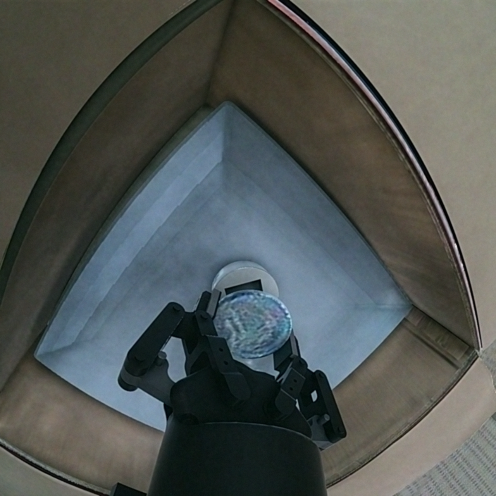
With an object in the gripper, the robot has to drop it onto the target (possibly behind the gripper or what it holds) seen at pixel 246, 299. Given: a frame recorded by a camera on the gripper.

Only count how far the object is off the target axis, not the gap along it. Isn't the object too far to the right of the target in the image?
No
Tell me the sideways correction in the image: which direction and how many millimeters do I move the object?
Right, 5 mm
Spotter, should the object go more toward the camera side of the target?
Yes
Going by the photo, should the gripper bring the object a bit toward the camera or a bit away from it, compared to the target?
A bit toward the camera, 7 mm.
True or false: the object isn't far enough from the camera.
False
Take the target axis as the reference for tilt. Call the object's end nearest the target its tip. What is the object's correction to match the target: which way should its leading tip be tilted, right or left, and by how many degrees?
Left, 12 degrees
